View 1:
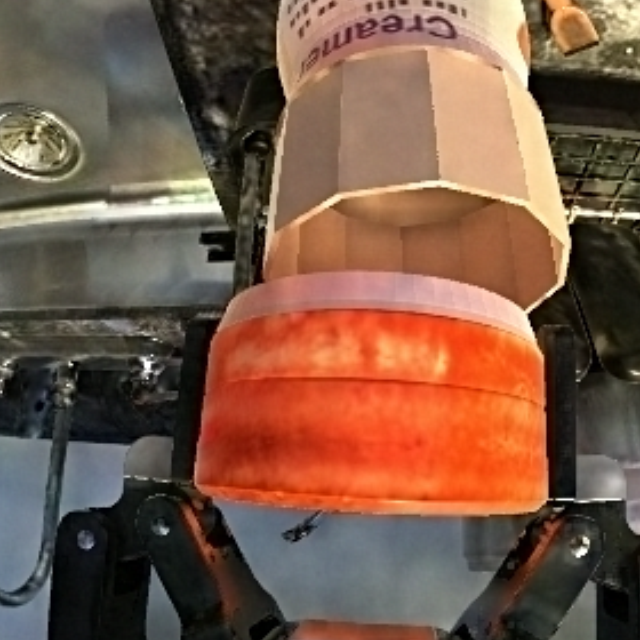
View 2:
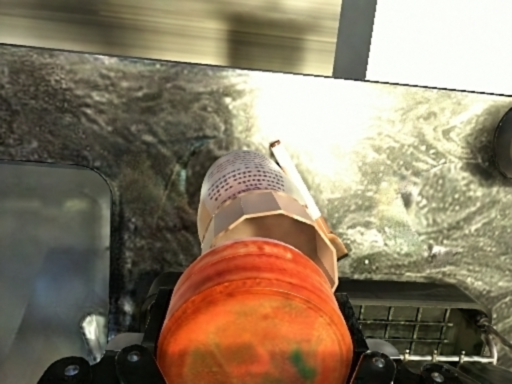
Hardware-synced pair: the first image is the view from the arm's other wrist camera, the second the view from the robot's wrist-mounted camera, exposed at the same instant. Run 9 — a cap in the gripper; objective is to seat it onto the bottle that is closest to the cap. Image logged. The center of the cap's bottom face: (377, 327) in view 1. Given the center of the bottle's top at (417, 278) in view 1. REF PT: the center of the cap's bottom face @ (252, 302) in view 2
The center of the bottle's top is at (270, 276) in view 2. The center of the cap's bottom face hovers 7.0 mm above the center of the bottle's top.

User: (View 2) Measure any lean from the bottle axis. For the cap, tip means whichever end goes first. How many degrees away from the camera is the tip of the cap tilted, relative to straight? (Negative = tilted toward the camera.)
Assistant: -7°
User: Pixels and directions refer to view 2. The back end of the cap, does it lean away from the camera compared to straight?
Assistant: Yes
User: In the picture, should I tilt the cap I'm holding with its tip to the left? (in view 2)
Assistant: Yes
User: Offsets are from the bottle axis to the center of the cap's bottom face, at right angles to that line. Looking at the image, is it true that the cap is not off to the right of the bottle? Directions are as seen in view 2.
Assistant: Yes
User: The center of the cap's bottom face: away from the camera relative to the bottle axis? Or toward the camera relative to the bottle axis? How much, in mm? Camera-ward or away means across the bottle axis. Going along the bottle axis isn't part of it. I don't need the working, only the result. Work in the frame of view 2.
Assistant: 6.5 mm away
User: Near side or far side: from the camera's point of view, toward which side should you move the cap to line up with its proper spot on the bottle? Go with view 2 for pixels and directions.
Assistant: Near side
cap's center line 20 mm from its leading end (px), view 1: (373, 418)
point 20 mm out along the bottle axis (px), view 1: (420, 368)
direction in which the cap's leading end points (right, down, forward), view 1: [0.05, -0.97, 0.25]
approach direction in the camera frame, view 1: [0.00, -0.92, 0.39]
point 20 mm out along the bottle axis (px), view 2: (277, 298)
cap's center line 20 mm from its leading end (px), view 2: (253, 333)
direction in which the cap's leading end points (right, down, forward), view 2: [-0.03, -0.37, 0.93]
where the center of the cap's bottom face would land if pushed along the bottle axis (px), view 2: (250, 294)
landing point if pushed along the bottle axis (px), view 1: (377, 299)
